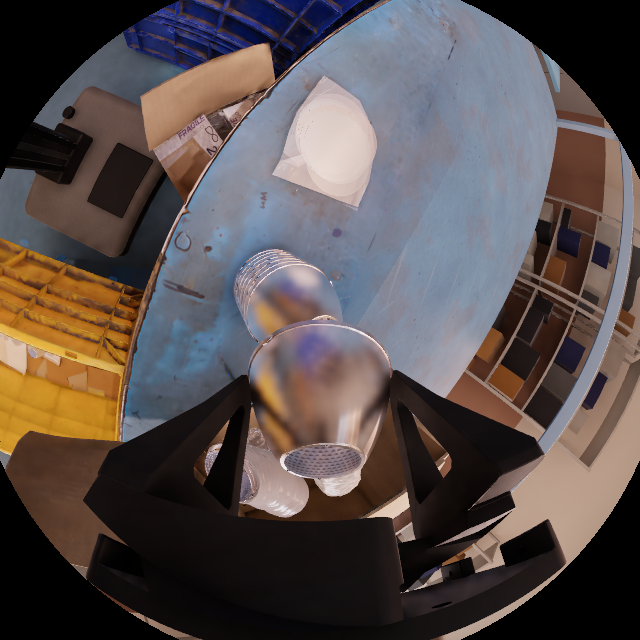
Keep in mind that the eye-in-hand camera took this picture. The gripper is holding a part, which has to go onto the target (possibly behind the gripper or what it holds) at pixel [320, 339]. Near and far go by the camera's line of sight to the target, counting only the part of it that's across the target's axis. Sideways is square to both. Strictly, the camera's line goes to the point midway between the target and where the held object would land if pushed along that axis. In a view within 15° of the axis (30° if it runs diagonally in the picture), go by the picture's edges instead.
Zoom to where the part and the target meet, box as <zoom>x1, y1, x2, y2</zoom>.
<zoom>230, 260, 450, 480</zoom>
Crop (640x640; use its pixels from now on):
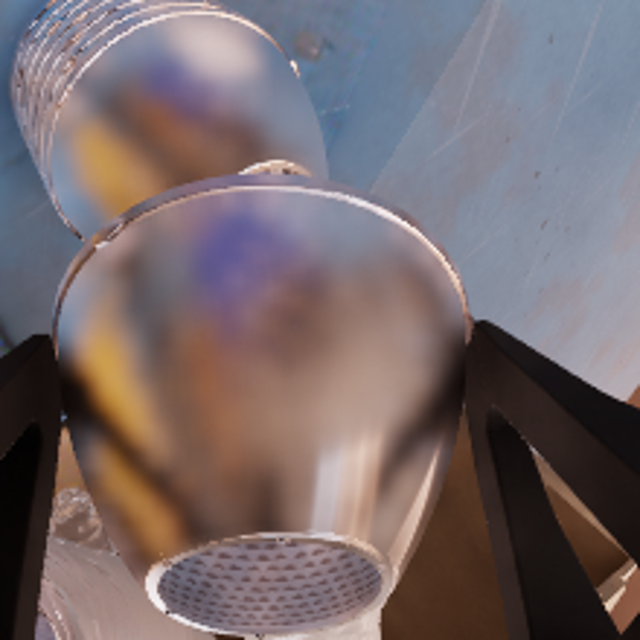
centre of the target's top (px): [262, 231]
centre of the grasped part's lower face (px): [262, 352]
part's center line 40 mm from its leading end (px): [269, 562]
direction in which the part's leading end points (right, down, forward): [-0.02, -0.51, 0.86]
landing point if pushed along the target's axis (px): [195, 263]
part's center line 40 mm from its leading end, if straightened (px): [398, 527]
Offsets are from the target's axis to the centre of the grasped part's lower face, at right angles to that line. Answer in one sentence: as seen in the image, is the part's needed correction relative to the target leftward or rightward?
Its needed correction is rightward.
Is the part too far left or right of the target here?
left
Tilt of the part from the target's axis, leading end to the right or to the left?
right
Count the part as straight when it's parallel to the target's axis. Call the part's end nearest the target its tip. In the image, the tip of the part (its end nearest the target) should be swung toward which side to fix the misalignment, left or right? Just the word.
left
